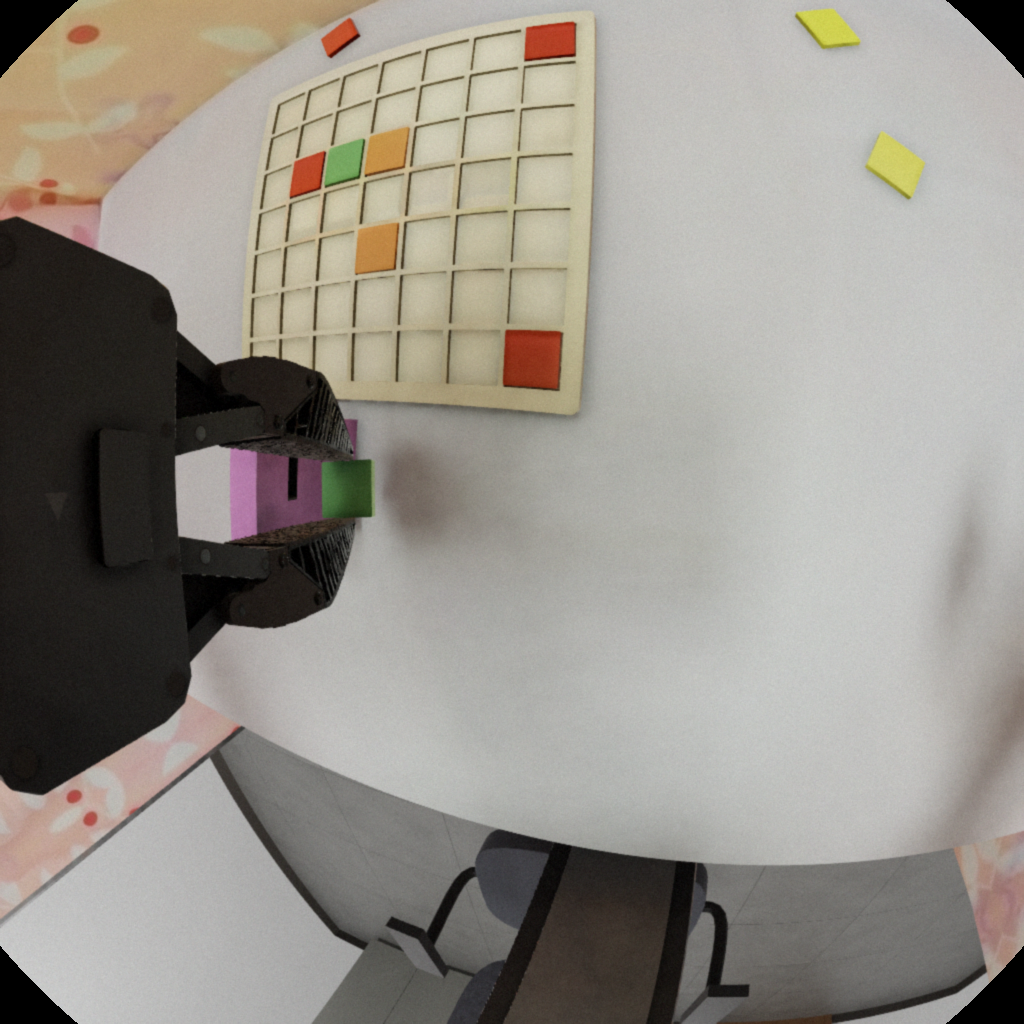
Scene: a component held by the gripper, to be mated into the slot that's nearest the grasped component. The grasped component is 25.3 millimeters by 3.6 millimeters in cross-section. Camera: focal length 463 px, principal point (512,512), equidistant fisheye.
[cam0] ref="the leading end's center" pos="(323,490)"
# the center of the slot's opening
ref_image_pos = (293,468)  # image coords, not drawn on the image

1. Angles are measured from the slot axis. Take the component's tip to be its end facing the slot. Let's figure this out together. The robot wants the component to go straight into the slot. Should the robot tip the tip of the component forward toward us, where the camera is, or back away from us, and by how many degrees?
Back away from us, 10 degrees.

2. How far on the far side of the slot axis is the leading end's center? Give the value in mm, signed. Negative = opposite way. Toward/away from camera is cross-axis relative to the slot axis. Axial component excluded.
5.1

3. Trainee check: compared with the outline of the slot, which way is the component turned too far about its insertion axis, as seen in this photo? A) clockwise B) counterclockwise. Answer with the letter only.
A

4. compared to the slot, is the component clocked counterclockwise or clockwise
clockwise

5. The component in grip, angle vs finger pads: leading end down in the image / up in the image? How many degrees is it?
0 degrees

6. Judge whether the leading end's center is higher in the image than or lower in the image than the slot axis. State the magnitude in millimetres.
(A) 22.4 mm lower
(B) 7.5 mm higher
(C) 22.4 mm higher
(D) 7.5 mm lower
D

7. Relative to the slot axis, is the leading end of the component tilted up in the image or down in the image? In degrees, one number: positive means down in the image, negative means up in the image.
10

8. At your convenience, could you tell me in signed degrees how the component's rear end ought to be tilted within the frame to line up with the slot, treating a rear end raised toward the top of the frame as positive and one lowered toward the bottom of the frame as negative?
-10°

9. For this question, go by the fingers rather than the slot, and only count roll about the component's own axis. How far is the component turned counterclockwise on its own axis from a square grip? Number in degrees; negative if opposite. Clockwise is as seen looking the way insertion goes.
-2
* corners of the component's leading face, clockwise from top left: (321,462), (325,462), (326,517), (322,517)
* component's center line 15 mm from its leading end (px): (352,489)
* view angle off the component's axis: 60 degrees
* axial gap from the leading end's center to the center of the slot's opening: 17.3 mm
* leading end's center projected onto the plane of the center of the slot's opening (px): (297,485)
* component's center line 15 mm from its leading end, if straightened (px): (348,494)
